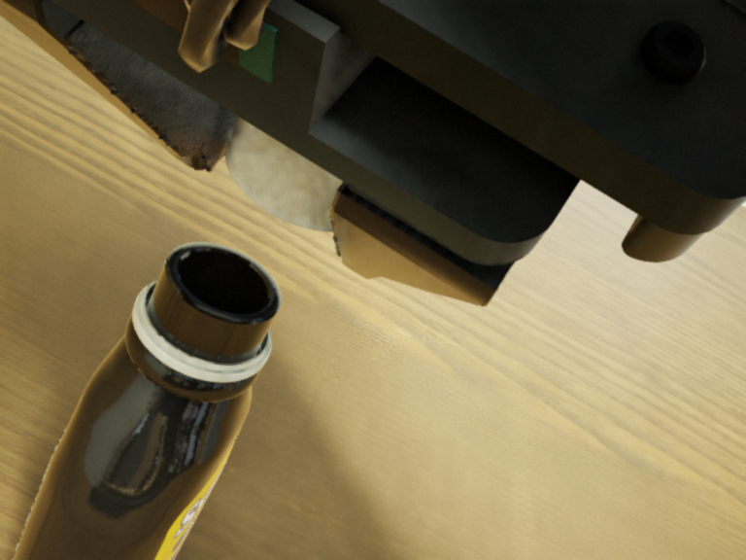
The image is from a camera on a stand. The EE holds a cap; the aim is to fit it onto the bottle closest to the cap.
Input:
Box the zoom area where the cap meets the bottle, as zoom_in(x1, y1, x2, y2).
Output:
zoom_in(100, 80, 420, 400)
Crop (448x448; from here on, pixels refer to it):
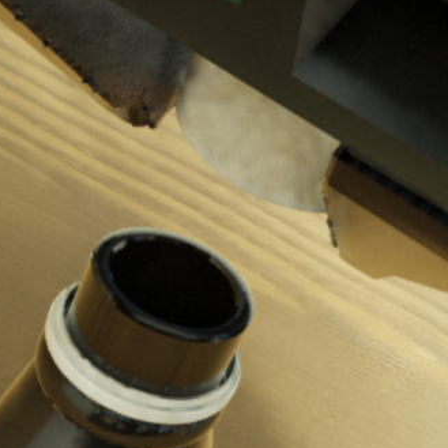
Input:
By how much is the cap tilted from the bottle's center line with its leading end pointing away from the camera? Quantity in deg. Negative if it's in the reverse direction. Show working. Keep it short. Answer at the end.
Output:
Leading end at (285, 134)
10 mm back along its center line: (312, 75)
If it were straight, that would be at (315, 71)
The difference has a component of 4.1 px toward the camera
At about 3.45 px/mm, that's 4.1 / 3.45 = 1.2 mm
Its top leans asin(1.2 / 10) = 7° that way, so its leading end points away from the camera
Answer: 7
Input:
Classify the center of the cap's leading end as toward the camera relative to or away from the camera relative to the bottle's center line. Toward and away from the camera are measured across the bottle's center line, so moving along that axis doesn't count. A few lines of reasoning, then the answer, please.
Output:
Leading end at (285, 134), bottle at (175, 280)
Gap along the axis ≈ 29.6 mm
Pushed straight on, it lands at (205, 301)
Its miss has a component of 6.8 px toward the camera
Scale that way ≈ 4.14 px/mm
Offset = 6.8 / 4.14 = 1.6 mm
Answer: Toward
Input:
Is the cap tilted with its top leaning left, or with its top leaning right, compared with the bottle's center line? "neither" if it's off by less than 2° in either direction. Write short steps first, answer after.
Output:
Leading end at (285, 134)
10 mm back along its center line: (312, 75)
If it were straight, that would be at (315, 71)
The difference has a component of 1.4 px left
At about 8.0 px/mm, that's 1.4 / 8.0 = 0.2 mm
Its top leans asin(0.2 / 10) = 1° that way, so its leading end points right
Answer: neither
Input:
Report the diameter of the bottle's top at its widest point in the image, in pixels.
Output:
174
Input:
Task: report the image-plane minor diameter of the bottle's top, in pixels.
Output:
101
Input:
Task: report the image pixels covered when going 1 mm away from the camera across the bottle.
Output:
4.1
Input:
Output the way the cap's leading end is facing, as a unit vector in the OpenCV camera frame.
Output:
[-0.38, 0.68, 0.62]
